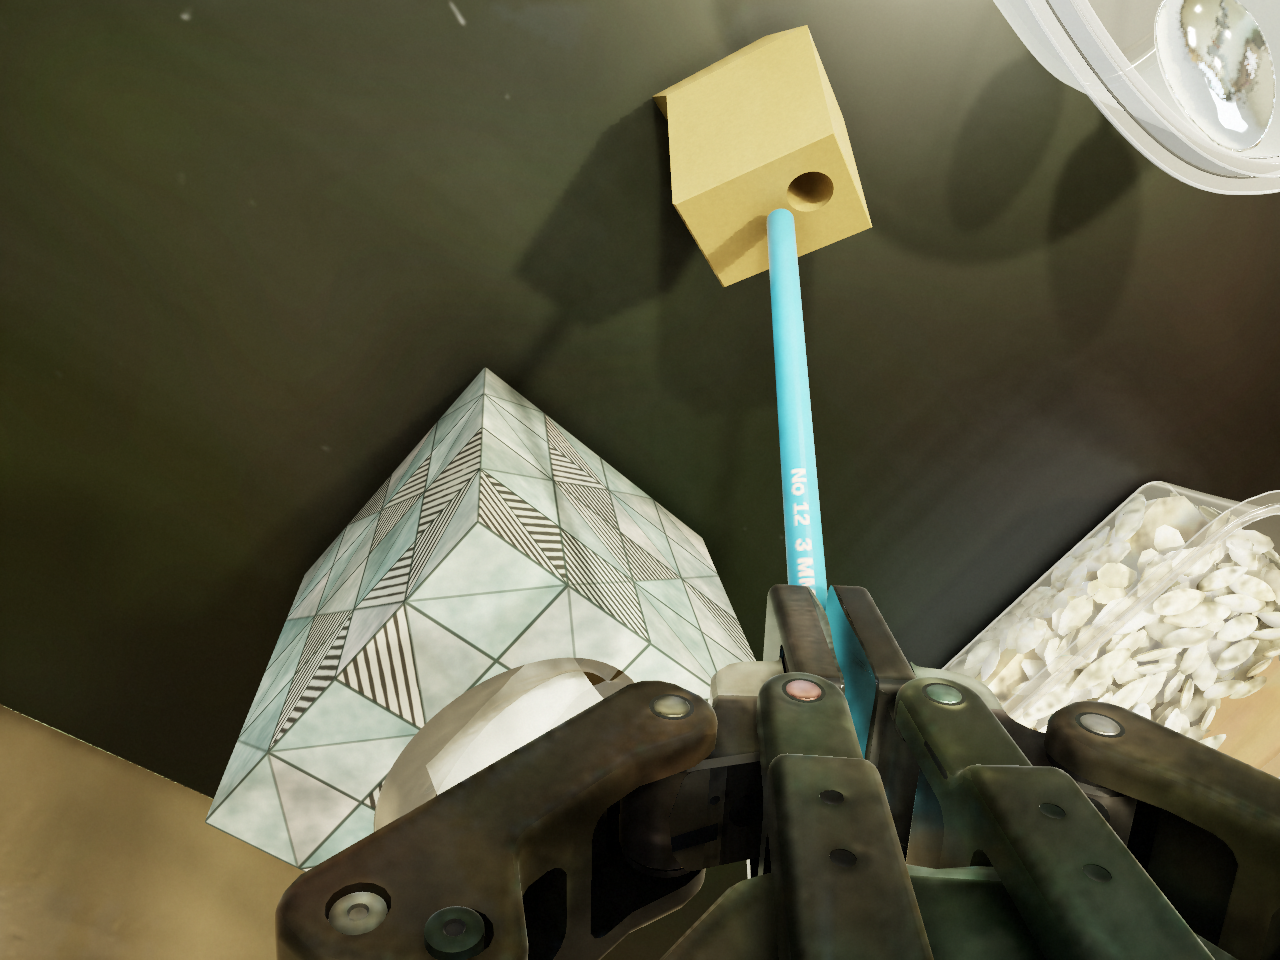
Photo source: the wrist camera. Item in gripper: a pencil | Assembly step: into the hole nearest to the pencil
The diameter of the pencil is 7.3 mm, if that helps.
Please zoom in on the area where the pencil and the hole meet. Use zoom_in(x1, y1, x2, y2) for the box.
zoom_in(700, 130, 880, 310)
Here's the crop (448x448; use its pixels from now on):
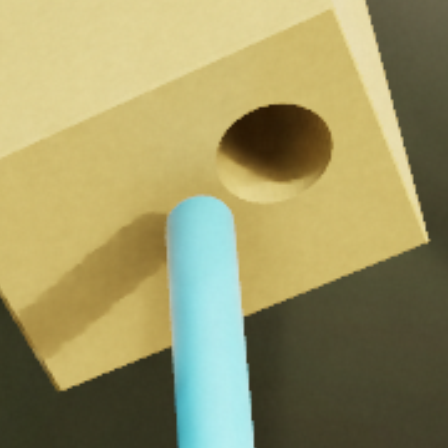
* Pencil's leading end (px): (199, 219)
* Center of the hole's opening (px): (273, 154)
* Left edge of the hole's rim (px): (215, 168)
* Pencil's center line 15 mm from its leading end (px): (205, 309)
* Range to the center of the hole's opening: 25.7 cm
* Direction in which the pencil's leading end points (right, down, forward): [0.05, -0.80, 0.60]
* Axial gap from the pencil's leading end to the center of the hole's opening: 3.3 mm
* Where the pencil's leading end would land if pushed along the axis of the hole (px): (195, 200)
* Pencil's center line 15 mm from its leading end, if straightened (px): (214, 310)

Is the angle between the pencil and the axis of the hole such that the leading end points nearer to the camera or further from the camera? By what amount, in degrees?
1.1° further

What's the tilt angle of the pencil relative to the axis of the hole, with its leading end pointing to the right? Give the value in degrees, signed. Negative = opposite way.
3.3

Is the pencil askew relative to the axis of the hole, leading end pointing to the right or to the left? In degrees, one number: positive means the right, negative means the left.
3.3

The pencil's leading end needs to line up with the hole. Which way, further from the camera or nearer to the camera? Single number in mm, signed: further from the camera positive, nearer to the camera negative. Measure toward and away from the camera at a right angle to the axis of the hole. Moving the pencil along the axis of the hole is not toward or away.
-3.4

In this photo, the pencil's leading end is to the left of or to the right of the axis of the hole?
Left

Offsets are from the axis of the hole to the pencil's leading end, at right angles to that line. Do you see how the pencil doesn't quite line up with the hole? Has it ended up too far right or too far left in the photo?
It's ended up too far left.
